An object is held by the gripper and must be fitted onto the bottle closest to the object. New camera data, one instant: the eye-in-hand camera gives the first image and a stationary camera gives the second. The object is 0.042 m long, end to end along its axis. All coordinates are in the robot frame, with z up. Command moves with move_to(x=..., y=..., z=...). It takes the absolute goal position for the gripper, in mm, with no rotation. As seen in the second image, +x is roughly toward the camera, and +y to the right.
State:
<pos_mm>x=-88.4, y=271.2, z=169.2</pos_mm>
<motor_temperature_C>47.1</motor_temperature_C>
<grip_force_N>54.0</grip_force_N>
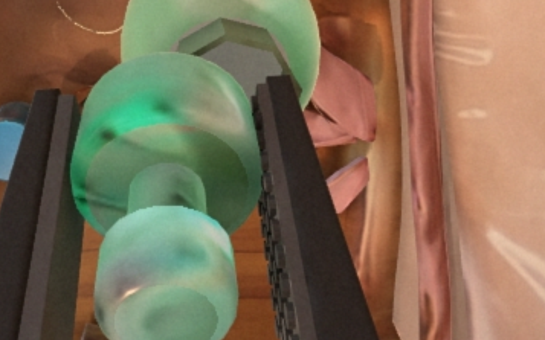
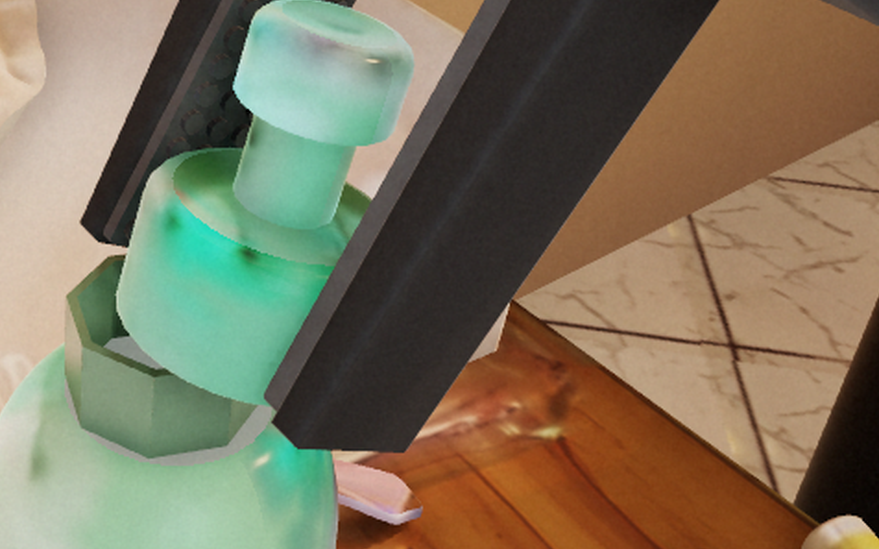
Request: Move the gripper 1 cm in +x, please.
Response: move_to(x=-78.4, y=271.2, z=169.2)
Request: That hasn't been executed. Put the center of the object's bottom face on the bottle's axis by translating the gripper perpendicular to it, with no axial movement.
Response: move_to(x=-97.5, y=260.5, z=169.2)
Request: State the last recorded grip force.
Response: 54.0 N
